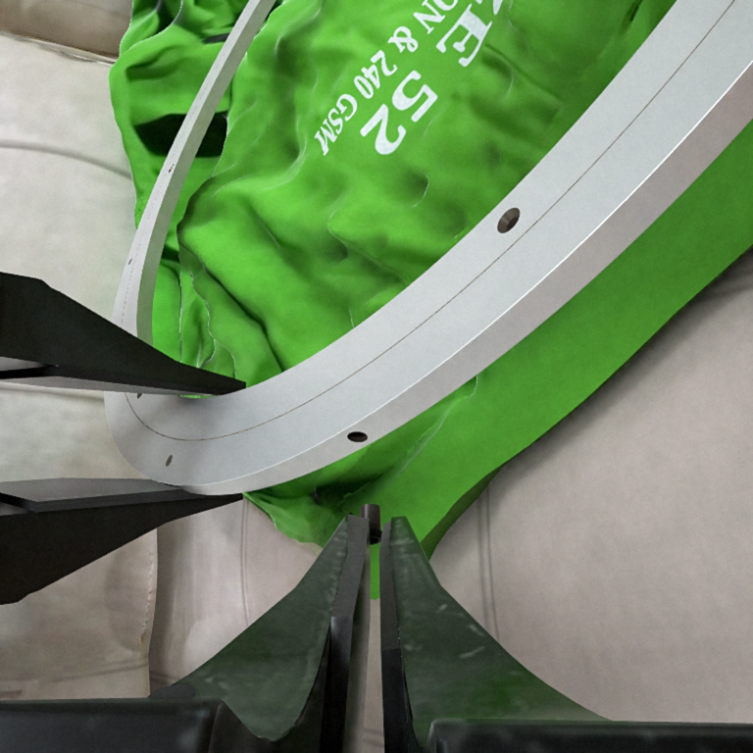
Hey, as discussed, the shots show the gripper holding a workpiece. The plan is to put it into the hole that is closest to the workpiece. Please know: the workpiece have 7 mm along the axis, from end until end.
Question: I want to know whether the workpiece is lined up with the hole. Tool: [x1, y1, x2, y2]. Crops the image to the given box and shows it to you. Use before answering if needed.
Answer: [300, 420, 470, 590]
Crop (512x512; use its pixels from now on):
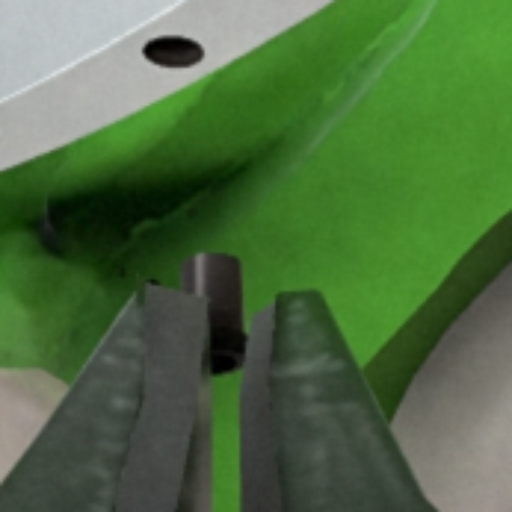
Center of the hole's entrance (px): x=173, y=52
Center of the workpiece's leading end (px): x=211, y=266
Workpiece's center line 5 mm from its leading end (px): x=213, y=334
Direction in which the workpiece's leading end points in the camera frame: [-0.04, -0.81, 0.59]
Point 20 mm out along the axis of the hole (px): x=156, y=309
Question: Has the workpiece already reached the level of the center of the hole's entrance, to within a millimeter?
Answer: No
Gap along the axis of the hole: 16.0 mm
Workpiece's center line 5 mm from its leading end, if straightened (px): x=207, y=334
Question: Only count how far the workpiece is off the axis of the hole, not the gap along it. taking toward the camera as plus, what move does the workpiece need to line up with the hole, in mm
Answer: +1.4 mm
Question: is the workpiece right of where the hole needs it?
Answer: yes
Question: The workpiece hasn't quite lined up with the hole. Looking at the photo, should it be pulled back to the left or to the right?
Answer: It should be pulled back to the left.
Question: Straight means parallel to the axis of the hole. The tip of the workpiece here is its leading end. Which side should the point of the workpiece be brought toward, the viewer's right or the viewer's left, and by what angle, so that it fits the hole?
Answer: The viewer's right, 4.7°
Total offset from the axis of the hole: 3.7 mm
